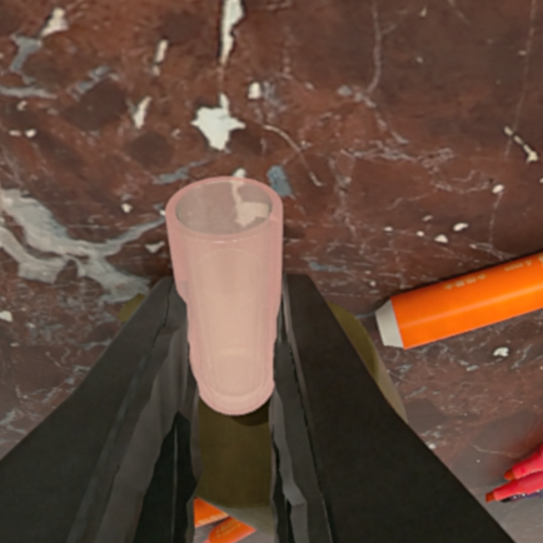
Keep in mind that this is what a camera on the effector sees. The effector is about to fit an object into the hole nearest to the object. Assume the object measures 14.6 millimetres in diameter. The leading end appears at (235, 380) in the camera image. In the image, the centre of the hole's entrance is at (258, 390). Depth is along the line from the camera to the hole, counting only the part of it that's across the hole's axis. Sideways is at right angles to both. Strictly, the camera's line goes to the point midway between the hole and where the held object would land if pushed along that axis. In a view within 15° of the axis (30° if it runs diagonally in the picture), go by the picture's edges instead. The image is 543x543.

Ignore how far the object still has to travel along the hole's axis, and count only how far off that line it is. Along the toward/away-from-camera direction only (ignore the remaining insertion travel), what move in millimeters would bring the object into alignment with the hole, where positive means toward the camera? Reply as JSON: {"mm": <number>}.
{"mm": -3}
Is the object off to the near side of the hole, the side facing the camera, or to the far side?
near
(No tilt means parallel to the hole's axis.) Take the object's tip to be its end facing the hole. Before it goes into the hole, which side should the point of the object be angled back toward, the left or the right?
It should be angled back toward the right.
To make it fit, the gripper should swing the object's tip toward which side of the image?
Right
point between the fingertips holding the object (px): (234, 307)
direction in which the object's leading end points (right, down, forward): [0.03, 0.70, 0.71]
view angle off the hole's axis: 41°
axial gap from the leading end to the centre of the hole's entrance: 9 mm
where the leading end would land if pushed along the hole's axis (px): (260, 405)
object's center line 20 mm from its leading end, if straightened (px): (169, 311)
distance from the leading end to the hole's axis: 3 mm
